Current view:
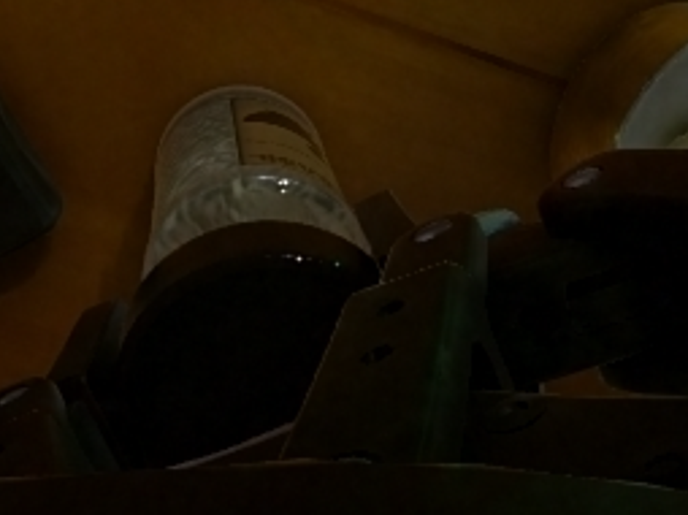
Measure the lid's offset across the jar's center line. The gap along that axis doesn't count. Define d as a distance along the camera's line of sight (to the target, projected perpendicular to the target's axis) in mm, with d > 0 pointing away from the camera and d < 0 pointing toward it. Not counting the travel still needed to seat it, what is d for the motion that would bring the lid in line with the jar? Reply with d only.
4.7

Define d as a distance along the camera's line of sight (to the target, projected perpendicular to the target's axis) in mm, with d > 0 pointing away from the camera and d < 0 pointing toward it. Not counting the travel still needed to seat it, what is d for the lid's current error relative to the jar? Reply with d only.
-4.7

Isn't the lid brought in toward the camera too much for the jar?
Yes
